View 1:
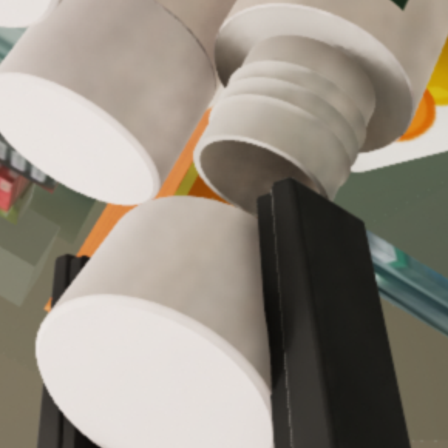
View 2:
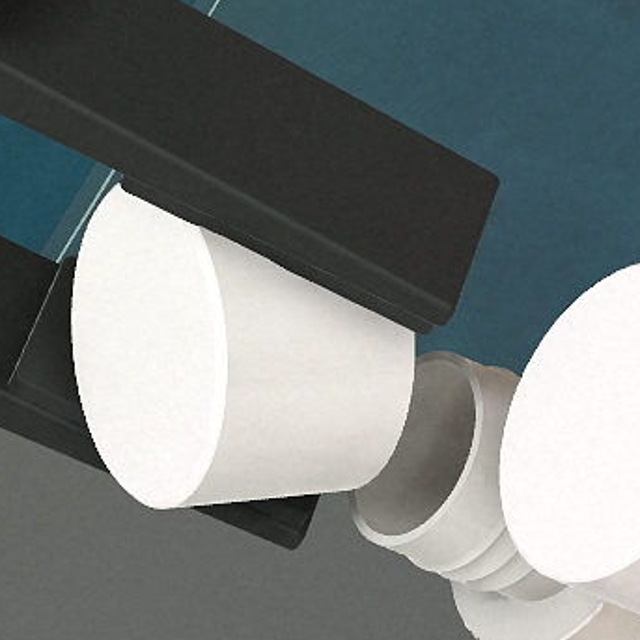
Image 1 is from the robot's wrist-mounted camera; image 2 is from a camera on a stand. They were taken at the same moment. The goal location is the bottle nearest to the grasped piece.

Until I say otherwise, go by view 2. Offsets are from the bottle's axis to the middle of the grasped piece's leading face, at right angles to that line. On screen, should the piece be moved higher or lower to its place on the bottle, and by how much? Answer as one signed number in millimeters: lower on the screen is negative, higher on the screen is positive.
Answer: -9.8 mm
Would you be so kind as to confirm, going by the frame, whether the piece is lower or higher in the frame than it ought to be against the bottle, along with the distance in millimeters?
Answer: Higher, 9.8 mm
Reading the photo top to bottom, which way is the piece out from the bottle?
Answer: Toward the top
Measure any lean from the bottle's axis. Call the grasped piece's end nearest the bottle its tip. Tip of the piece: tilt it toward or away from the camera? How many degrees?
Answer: Away, 1.7°
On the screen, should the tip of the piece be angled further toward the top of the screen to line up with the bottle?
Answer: No
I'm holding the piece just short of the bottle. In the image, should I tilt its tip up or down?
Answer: Down
